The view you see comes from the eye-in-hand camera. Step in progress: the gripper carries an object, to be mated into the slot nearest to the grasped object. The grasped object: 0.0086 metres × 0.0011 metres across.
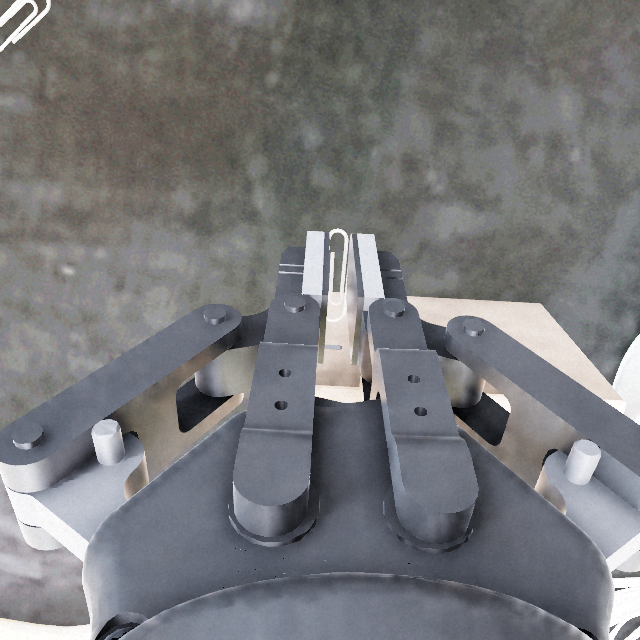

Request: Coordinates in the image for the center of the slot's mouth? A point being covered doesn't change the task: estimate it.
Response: [324, 346]

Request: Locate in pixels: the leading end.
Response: [332, 321]

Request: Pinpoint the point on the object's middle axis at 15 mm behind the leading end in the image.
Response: [336, 274]

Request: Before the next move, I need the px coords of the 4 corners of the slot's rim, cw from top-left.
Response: [308, 343], [340, 345], [340, 349], [308, 347]

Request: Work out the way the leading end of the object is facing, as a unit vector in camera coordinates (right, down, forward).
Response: [-0.08, 0.97, 0.22]

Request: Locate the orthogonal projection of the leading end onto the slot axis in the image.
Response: [326, 321]

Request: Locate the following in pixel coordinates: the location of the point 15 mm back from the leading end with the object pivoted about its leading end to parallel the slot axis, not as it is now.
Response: [335, 277]

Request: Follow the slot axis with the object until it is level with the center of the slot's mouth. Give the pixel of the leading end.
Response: [330, 347]

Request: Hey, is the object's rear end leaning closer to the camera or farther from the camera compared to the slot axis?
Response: farther

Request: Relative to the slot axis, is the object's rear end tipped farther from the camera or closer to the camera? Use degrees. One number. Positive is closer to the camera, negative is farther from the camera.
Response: -12

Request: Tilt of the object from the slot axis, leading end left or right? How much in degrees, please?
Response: 1° left

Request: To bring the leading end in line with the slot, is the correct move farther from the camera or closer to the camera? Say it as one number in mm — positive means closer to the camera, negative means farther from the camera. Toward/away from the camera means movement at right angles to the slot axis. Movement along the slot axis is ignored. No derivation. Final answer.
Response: -0.1

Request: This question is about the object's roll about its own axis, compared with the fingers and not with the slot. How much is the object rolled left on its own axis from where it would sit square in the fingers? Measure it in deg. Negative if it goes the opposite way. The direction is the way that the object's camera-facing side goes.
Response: -2

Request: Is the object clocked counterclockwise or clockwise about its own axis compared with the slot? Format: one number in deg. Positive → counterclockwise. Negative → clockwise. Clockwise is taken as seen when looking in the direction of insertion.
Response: 2

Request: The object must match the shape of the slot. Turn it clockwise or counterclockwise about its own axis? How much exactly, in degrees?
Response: 2° clockwise

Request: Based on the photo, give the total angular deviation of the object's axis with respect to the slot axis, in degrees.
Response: 12
